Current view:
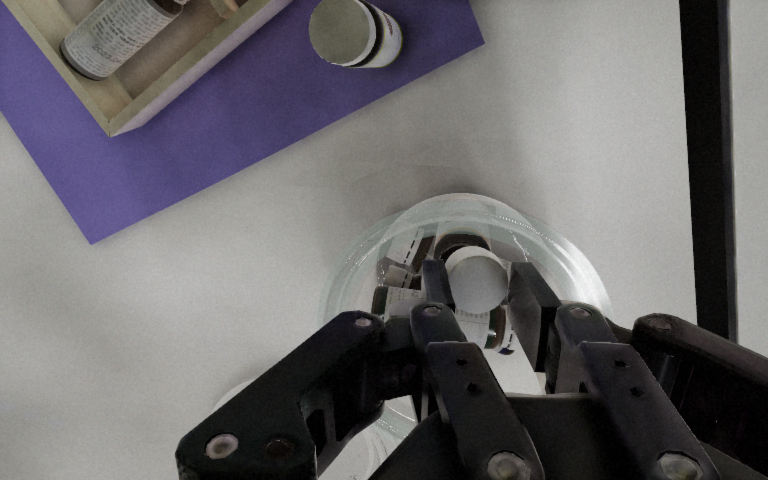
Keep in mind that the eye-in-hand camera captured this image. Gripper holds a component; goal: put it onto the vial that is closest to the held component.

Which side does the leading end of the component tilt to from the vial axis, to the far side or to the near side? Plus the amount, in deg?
Far side, 6°

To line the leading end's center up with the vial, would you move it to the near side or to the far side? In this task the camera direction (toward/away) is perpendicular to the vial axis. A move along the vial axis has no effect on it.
Far side

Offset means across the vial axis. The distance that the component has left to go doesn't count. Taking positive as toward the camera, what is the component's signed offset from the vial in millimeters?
+3.4 mm

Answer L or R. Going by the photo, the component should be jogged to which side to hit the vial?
L
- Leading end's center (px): [471, 273]
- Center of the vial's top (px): [461, 267]
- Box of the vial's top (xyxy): [439, 245, 485, 287]
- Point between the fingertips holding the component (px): [472, 285]
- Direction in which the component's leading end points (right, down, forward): [0.02, -0.24, 0.97]
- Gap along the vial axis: 13.4 mm
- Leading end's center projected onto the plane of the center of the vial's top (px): [470, 259]
